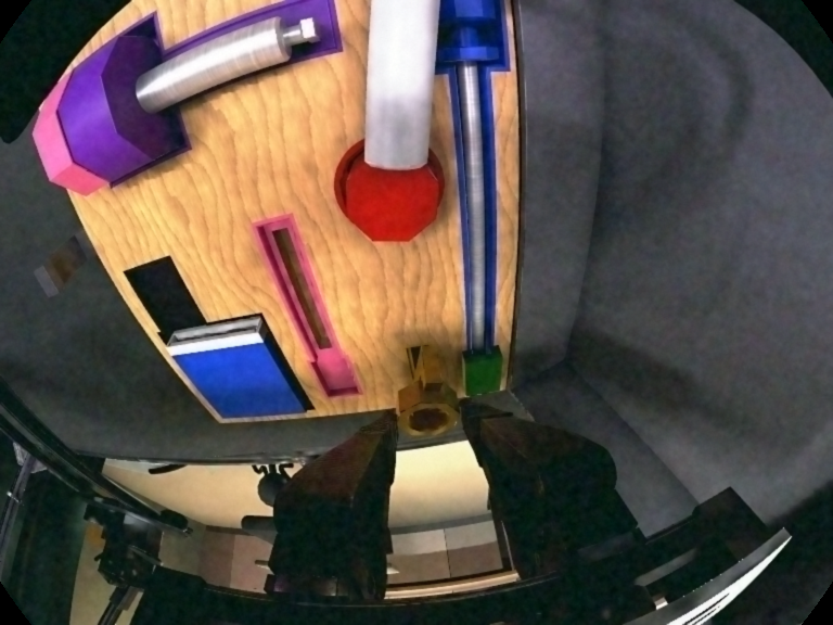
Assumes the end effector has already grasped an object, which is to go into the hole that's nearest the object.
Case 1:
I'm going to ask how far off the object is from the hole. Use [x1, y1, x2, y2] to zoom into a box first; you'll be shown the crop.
[360, 310, 490, 440]
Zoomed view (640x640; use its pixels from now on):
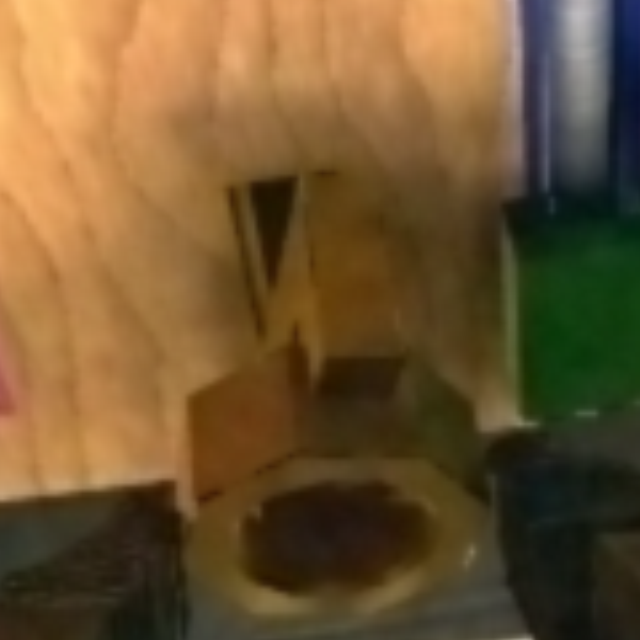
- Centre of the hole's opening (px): (305, 313)
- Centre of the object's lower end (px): (306, 303)
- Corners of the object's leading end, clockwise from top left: (299, 171), (374, 174), (312, 415), (247, 413)
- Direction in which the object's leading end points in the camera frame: [-0.08, -0.63, 0.78]
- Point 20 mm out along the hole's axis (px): (328, 477)
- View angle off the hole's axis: 50°
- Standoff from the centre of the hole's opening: 1.0 mm
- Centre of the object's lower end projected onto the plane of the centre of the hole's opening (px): (305, 295)
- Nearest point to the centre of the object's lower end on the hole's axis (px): (306, 320)
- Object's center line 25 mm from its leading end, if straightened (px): (335, 515)

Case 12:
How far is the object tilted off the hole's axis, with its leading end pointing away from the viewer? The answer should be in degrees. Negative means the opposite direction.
+1

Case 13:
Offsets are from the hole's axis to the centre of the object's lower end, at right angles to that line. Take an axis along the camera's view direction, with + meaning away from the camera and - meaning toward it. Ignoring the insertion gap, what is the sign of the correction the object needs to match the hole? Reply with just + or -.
+

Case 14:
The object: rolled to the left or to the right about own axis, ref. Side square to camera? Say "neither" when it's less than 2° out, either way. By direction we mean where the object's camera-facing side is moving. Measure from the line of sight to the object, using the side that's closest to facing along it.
Right

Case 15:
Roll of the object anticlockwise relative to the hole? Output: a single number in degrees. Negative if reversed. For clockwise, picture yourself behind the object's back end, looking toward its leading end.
-15

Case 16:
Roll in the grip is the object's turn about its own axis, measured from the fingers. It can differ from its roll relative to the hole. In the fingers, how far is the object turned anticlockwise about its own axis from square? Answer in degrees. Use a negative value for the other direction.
-12
